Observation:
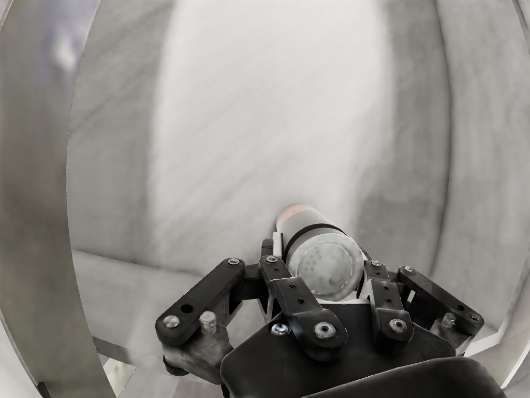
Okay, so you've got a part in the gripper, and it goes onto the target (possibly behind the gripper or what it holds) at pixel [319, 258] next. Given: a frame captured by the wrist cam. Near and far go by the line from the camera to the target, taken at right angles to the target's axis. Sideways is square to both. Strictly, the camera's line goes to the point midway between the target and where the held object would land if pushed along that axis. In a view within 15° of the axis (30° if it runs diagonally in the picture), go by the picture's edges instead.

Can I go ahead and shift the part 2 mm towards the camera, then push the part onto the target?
Yes. It's already straight, so go ahead.
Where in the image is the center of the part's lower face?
[322, 262]
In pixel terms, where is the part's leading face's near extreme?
[304, 233]
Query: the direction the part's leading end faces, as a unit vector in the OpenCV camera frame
[0.02, -0.12, 0.99]
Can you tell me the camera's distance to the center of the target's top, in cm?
13.8 cm
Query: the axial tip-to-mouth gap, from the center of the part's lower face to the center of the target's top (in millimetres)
3 mm
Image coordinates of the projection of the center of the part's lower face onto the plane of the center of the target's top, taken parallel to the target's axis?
[320, 260]
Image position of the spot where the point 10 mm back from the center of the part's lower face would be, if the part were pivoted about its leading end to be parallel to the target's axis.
[326, 270]
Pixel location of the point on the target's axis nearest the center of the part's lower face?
[320, 259]
